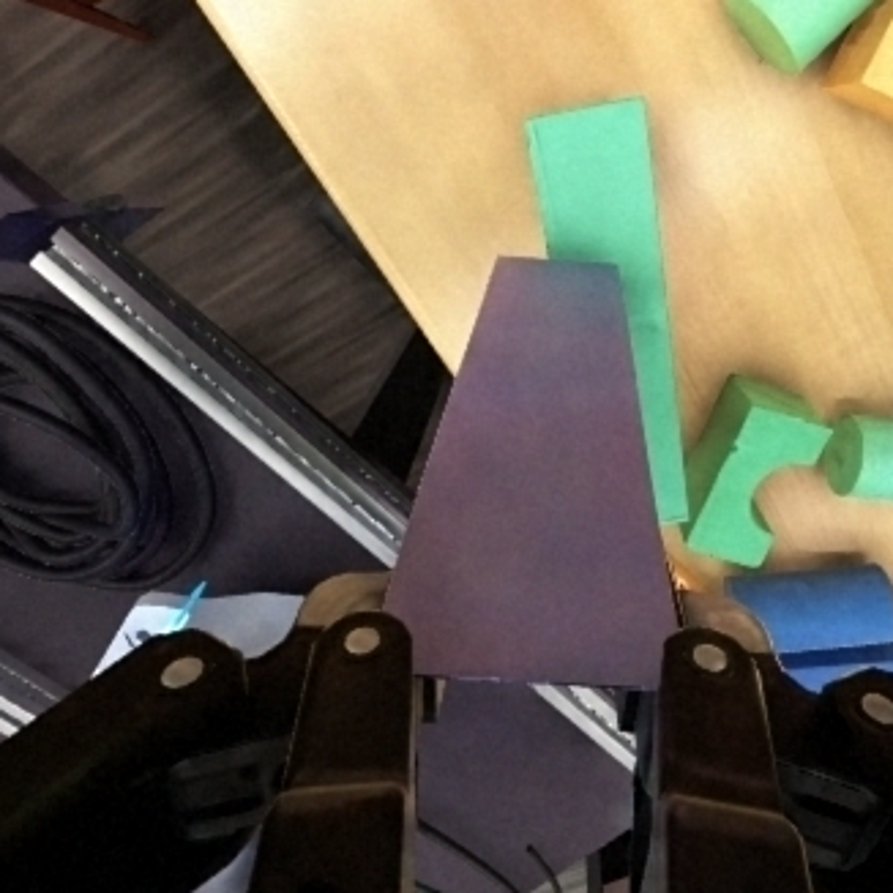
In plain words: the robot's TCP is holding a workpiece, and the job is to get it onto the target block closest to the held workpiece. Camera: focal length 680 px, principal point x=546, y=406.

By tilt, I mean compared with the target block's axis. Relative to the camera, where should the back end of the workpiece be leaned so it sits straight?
Toward the camera
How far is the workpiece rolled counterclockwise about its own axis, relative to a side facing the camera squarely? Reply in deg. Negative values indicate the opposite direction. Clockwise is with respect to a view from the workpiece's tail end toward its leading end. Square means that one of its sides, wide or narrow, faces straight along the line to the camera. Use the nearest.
-5
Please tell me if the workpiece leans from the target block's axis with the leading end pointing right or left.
right
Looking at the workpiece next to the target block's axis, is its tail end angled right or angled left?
left
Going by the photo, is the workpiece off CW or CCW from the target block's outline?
It's off 14° CW.
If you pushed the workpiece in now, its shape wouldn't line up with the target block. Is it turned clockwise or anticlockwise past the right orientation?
It's turned clockwise past it.
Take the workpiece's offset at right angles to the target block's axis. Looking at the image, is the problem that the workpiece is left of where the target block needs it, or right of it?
It's left of it.
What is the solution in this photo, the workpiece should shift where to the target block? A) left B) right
B
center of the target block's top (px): x=617, y=344
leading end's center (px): x=547, y=366
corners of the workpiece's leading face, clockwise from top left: x=496, y=252, x=618, y=262, x=590, y=461, x=487, y=454
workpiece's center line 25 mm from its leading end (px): x=547, y=404
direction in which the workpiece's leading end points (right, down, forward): [0.00, -0.51, 0.86]
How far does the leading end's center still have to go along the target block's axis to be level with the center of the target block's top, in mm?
Hard to tell from this far: about 0 to 21 mm. A closer look would settle it.
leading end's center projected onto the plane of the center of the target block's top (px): x=547, y=359
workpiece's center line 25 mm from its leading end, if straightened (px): x=548, y=393
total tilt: 8°
